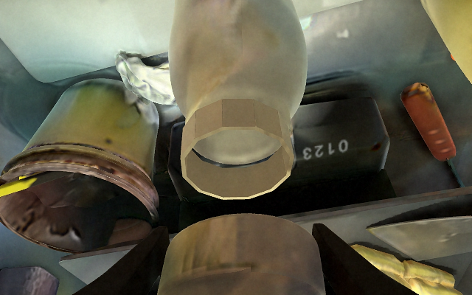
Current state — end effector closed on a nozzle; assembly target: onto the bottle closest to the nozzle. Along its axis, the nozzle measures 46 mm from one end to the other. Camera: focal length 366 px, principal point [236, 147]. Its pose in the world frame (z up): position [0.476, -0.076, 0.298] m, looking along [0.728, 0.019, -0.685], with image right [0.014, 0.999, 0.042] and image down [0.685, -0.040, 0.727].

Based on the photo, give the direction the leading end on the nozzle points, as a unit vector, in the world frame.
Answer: [0.09, 0.02, -1.00]
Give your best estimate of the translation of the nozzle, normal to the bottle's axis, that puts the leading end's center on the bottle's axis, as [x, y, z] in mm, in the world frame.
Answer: [-3.9, -0.1, 0.0]
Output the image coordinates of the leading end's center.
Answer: [242, 254]
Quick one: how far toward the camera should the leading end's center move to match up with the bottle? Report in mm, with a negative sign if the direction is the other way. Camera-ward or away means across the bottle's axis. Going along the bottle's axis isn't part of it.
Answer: 4
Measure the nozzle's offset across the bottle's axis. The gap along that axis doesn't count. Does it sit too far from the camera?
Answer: Yes.
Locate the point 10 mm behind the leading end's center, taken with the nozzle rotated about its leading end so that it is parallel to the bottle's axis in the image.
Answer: [244, 288]
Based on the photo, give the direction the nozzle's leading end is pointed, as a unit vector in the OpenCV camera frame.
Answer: [-0.02, -0.66, 0.75]
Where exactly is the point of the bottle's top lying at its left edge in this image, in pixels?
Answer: [180, 170]
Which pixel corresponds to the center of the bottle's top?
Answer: [237, 167]
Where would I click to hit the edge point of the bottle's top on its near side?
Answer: [234, 125]
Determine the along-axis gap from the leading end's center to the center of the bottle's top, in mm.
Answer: 30 mm
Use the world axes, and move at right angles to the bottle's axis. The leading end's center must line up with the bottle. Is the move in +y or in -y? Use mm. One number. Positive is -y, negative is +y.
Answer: 0
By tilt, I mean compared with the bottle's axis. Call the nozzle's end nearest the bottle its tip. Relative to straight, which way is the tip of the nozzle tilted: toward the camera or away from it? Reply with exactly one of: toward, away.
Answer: away
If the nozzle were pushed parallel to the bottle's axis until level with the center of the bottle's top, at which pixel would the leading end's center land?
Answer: [237, 174]
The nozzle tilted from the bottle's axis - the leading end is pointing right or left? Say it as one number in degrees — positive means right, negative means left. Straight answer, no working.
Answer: 1
